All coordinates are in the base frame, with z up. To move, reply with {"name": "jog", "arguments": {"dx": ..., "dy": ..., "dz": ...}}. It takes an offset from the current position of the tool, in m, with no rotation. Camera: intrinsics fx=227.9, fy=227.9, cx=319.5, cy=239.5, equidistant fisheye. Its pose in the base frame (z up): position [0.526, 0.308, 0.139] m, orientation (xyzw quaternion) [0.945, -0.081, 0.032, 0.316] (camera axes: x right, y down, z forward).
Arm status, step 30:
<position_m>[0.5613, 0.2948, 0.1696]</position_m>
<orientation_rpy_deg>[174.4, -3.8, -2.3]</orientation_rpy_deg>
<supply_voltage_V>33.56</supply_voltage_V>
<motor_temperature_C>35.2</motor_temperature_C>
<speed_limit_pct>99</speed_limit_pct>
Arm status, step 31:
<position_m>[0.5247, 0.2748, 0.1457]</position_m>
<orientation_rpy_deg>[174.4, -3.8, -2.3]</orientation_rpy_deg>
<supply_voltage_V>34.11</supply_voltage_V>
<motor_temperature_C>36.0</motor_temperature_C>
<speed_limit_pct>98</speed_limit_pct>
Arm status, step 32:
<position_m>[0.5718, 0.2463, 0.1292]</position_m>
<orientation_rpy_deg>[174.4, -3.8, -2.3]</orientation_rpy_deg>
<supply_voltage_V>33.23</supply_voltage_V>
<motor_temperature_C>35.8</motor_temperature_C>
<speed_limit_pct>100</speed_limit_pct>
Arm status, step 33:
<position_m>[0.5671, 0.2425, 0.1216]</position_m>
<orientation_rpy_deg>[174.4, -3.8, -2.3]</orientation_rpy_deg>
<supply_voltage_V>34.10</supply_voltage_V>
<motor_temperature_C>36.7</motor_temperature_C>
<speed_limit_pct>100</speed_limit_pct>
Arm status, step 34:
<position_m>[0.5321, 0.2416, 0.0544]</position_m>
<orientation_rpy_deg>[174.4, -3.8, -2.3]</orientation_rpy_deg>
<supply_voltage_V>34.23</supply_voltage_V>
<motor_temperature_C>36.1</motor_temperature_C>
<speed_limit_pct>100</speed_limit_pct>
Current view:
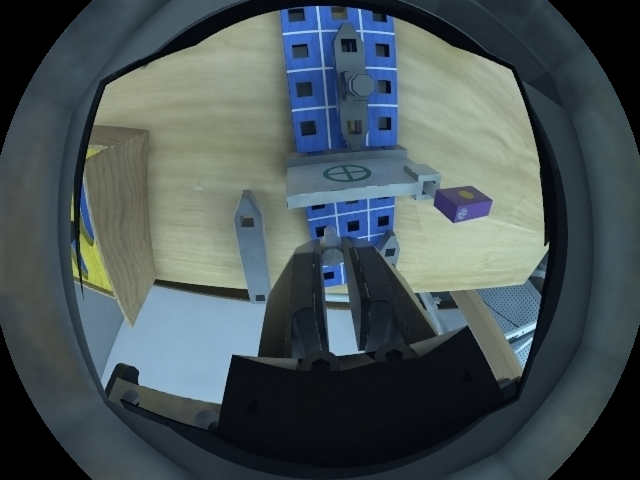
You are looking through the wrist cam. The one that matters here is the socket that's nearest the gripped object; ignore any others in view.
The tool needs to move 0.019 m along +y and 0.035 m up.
{"name": "jog", "arguments": {"dx": 0.0000, "dy": 0.0190, "dz": 0.0350}}
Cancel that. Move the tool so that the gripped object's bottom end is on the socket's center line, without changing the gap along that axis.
{"name": "jog", "arguments": {"dx": -0.0035, "dy": 0.0019, "dz": 0.0000}}
